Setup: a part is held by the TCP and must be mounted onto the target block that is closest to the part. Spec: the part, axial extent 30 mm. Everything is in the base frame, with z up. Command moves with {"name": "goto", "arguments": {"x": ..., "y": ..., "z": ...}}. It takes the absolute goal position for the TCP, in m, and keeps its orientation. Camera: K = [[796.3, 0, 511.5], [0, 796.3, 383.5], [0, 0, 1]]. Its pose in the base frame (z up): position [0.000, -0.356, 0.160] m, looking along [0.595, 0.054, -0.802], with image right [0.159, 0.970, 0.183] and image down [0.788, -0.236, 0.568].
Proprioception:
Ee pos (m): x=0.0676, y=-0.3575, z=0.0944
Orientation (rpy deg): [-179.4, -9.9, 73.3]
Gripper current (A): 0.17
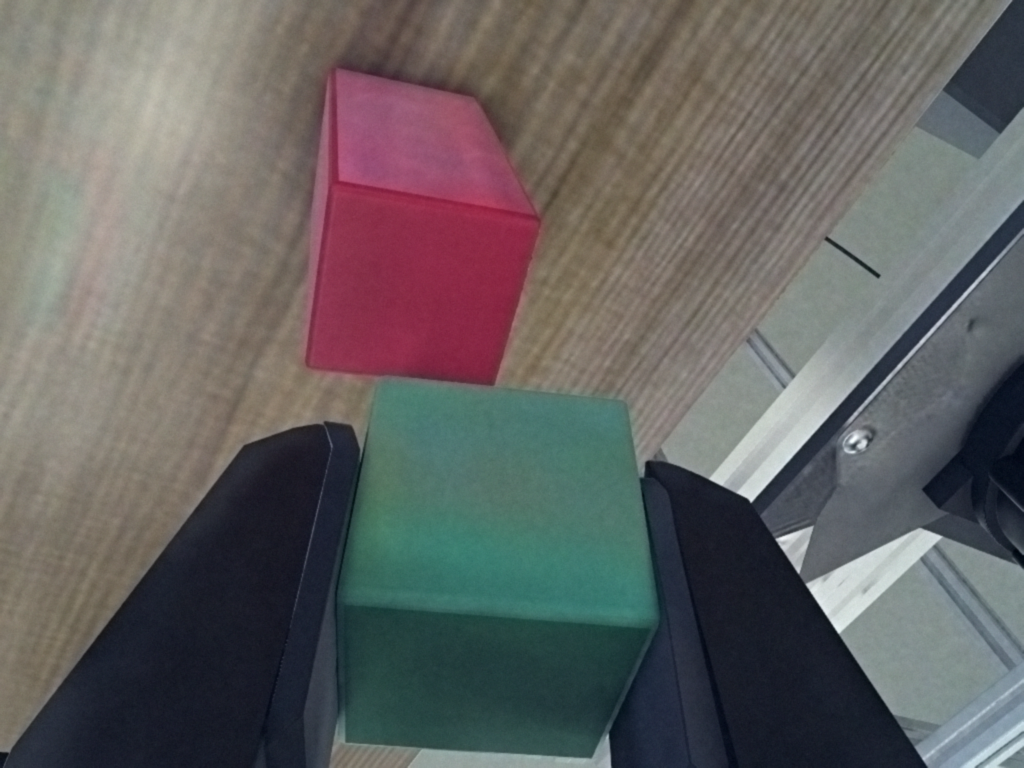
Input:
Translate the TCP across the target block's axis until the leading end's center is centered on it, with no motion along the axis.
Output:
{"name": "goto", "arguments": {"x": 0.0546, "y": -0.3614, "z": 0.0944}}
